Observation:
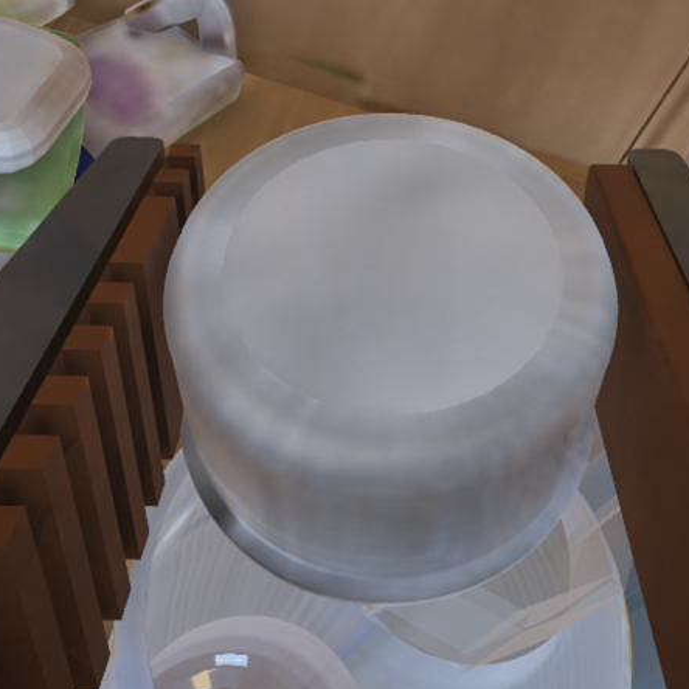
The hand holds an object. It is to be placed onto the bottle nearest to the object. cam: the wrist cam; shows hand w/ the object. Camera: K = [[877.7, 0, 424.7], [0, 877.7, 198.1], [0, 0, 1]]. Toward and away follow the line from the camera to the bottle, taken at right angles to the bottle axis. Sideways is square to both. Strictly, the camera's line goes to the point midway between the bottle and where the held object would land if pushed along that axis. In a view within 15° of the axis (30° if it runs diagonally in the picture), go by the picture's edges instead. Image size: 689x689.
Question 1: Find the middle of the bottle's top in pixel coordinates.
(512, 468)

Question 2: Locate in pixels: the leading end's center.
(389, 395)

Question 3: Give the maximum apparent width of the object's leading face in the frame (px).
408 px

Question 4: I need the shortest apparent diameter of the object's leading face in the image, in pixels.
370 px

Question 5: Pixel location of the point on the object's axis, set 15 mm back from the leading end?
(393, 278)

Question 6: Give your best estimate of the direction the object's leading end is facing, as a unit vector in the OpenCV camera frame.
[-0.05, 0.65, 0.76]

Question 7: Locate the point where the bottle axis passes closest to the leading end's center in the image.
(541, 437)

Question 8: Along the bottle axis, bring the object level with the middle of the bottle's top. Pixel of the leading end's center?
(369, 429)

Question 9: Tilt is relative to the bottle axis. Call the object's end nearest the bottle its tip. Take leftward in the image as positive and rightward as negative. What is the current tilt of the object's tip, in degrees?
-12°

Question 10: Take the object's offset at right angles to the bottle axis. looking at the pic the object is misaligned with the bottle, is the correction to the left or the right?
to the right

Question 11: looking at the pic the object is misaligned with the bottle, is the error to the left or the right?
to the left
